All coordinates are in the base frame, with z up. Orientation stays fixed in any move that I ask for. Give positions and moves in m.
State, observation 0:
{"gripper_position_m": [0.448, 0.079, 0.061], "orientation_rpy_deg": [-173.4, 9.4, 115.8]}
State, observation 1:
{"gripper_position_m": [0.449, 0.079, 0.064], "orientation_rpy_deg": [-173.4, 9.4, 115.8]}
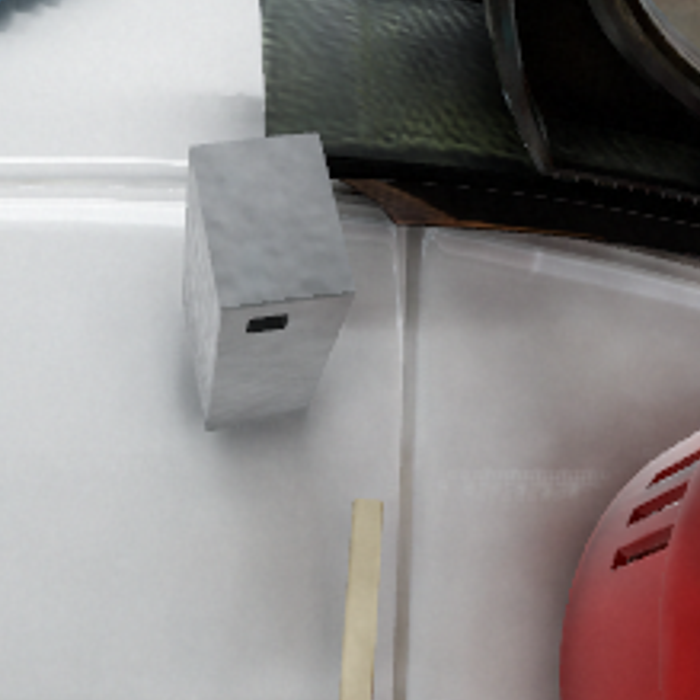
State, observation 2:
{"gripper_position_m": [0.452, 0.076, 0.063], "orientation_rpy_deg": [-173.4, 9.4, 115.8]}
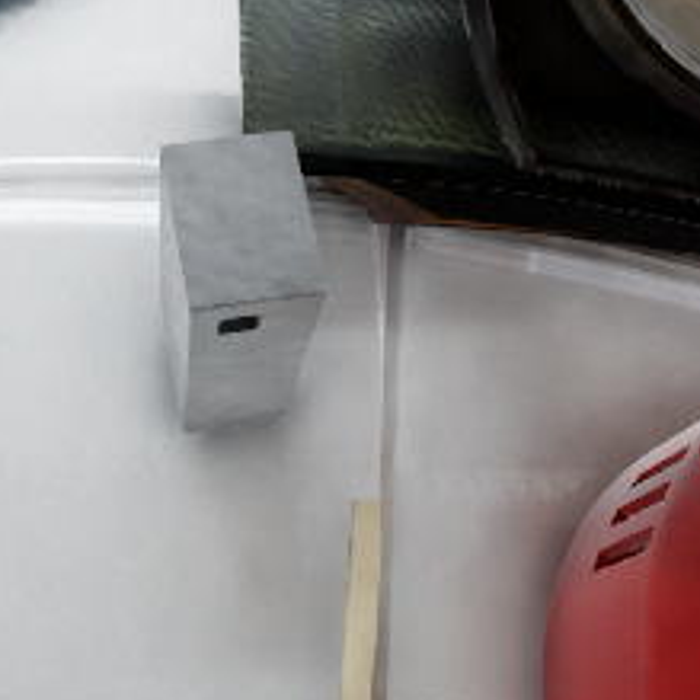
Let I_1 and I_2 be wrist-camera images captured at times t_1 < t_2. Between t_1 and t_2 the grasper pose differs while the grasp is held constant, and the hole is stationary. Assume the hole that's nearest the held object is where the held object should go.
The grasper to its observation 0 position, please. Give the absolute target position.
[0.448, 0.079, 0.061]
